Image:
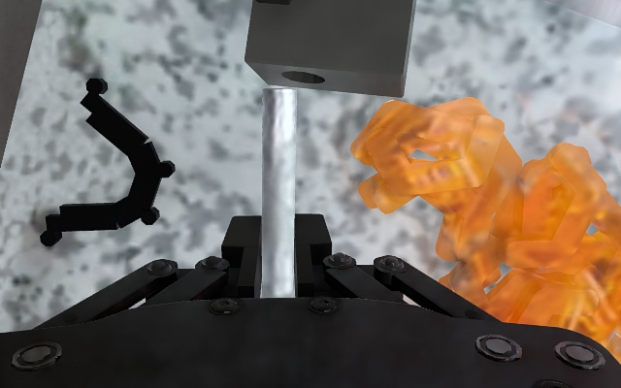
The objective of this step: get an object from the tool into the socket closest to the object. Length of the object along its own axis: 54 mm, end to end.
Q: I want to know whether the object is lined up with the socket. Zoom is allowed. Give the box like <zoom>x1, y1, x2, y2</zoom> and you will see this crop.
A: <zoom>200, 50, 390, 240</zoom>
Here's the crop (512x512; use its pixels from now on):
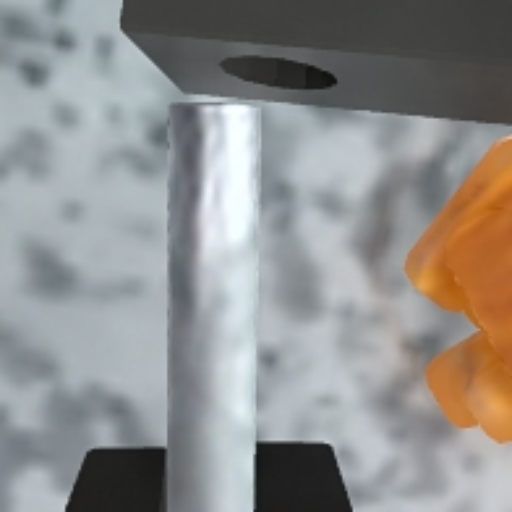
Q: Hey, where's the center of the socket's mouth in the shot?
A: (278, 73)
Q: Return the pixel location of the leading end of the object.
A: (215, 105)
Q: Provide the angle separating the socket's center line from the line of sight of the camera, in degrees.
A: 76
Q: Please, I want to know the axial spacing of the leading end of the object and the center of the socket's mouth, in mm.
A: 3.5
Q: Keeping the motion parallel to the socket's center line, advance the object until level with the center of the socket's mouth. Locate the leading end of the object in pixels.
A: (220, 65)
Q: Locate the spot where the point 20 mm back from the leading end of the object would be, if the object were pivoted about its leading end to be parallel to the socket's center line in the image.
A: (182, 336)
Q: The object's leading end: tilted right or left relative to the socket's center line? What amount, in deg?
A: 7 degrees left
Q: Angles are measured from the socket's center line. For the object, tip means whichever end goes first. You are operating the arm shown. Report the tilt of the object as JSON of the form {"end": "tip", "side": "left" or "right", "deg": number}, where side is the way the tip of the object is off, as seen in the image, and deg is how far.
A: {"end": "tip", "side": "left", "deg": 7}
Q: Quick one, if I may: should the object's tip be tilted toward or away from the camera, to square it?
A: Away
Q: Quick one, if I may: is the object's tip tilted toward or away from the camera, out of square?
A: Toward
